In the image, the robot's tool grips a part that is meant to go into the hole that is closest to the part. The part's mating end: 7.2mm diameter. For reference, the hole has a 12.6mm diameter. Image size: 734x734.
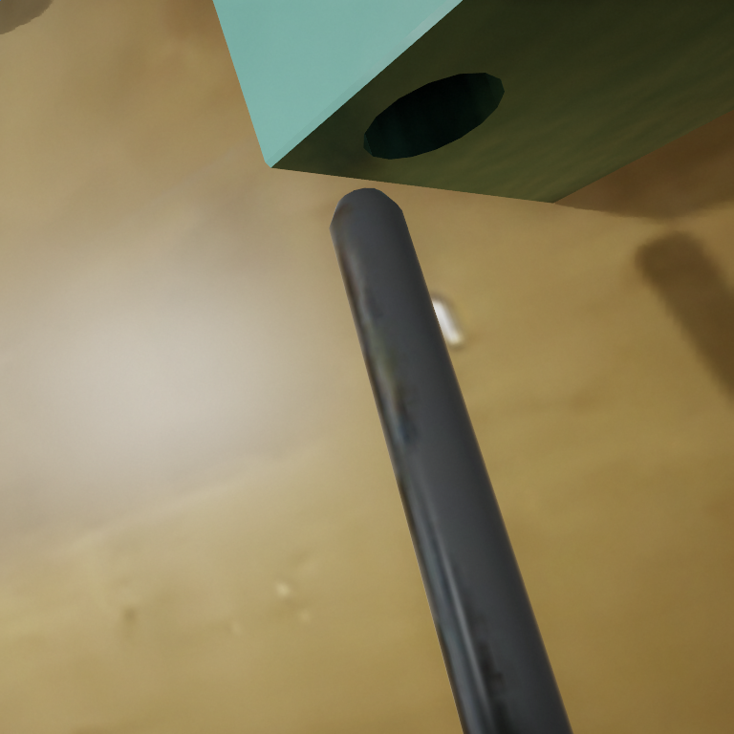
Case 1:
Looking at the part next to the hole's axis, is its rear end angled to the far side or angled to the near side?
near side
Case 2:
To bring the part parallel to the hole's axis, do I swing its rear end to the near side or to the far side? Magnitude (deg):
16.4 degrees to the far side
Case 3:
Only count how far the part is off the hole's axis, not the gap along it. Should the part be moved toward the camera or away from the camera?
toward the camera
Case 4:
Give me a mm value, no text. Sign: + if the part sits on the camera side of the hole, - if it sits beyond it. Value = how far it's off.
-5
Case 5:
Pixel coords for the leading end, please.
x=360, y=205
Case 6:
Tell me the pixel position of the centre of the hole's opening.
x=432, y=120
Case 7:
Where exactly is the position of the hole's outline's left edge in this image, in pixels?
x=363, y=148
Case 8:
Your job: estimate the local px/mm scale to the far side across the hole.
5.1
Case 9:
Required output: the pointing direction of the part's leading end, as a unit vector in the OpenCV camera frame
[-0.24, -0.90, 0.35]
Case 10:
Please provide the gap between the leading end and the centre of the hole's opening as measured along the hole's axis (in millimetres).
3
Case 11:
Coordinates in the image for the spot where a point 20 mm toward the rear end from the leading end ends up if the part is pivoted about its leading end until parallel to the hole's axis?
x=427, y=403
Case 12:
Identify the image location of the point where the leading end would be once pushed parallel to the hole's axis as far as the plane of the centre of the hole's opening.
x=350, y=175
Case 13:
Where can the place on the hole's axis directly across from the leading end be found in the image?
x=444, y=153
